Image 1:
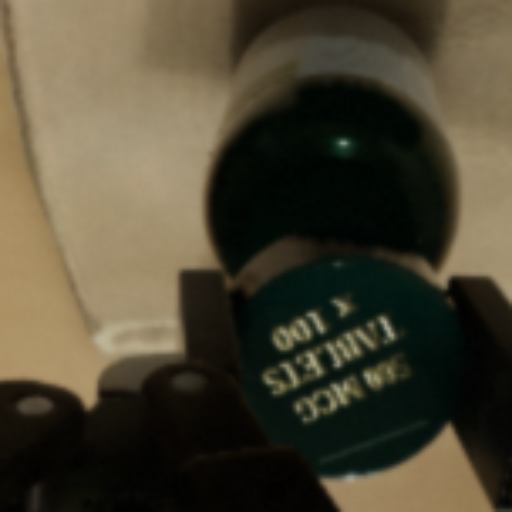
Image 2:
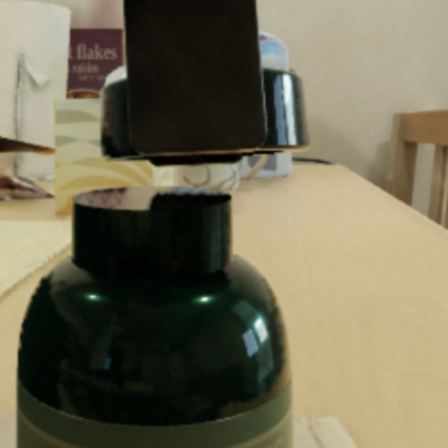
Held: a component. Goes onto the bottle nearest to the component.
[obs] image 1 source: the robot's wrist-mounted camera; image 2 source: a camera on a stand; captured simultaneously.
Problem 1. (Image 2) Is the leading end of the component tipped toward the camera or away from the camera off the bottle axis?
toward
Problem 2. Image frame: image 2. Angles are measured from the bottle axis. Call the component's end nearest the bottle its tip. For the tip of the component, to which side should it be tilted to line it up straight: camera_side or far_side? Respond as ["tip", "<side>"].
["tip", "far_side"]
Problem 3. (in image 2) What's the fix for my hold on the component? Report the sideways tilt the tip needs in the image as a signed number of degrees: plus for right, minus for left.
-2°
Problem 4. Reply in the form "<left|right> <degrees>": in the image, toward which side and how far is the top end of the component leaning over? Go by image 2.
left 2
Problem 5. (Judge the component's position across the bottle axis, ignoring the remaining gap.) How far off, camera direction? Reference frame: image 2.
1 mm too far from the camera.
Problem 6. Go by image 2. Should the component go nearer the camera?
Yes
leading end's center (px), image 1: (332, 336)
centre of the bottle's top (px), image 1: (329, 261)
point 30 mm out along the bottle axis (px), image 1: (329, 346)
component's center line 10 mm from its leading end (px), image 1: (340, 364)
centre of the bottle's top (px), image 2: (151, 196)
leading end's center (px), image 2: (204, 155)
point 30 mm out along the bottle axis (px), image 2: (149, 40)
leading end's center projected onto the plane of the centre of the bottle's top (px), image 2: (205, 195)
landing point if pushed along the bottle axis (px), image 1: (332, 316)
